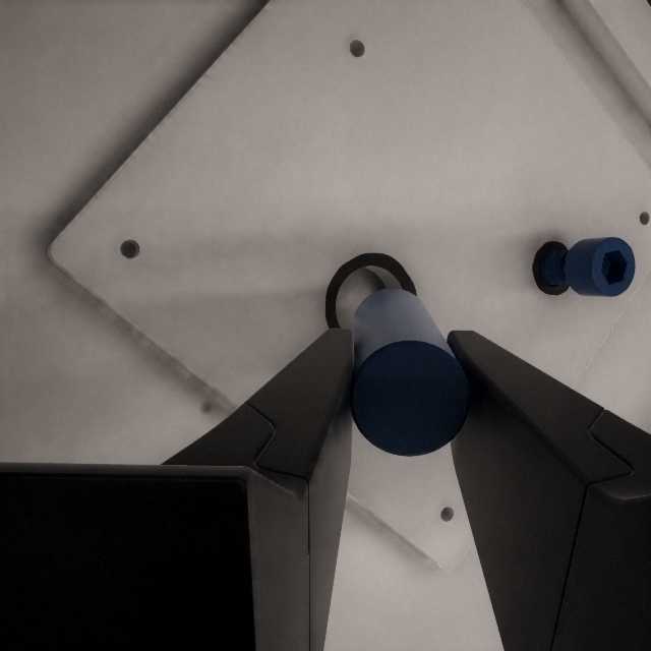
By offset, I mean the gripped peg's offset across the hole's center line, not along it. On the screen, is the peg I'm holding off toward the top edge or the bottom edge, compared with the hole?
bottom
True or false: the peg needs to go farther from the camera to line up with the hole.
False
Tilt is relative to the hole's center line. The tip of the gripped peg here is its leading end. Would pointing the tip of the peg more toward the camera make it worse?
No
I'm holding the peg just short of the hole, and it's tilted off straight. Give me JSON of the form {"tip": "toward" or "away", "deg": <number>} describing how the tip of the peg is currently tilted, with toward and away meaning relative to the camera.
{"tip": "away", "deg": 26}
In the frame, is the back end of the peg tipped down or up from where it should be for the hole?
down
